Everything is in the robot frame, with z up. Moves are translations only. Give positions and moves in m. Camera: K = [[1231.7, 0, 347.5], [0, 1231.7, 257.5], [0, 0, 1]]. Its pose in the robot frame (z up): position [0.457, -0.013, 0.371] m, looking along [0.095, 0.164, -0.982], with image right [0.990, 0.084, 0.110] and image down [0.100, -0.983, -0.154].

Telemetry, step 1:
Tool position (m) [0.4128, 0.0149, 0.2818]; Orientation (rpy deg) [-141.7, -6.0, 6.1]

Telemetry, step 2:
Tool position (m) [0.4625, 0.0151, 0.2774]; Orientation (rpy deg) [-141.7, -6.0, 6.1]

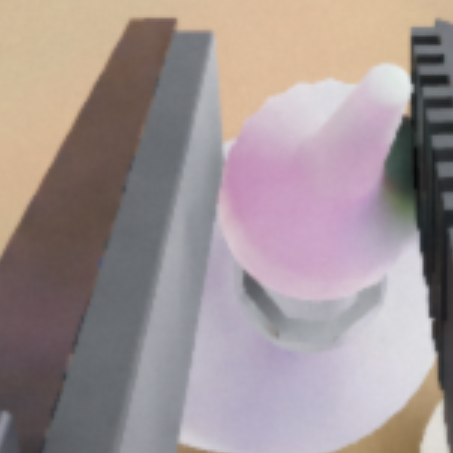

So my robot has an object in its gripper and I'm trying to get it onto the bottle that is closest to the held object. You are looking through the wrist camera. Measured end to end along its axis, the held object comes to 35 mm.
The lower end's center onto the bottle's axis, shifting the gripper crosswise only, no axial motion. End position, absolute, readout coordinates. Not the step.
[0.4631, 0.0102, 0.2774]
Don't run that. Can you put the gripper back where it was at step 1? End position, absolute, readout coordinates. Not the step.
[0.4128, 0.0149, 0.2818]
